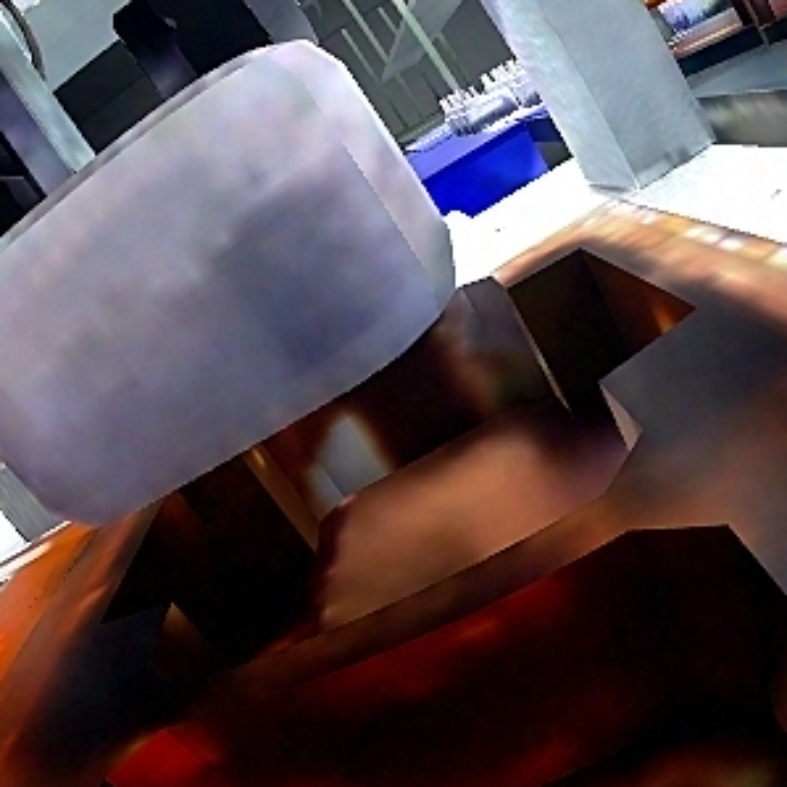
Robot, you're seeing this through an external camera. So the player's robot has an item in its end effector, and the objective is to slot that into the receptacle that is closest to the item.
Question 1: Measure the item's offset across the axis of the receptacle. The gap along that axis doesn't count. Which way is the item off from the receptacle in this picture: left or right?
left

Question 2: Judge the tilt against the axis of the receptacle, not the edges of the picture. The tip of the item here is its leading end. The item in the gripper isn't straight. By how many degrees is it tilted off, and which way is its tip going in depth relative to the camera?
4°, tip away from the camera

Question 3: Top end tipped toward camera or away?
toward

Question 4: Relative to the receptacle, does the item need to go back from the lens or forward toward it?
Forward toward the lens, 2.3 mm.

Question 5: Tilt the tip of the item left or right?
Left

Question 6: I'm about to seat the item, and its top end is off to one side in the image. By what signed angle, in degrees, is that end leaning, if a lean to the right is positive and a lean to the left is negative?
-2°
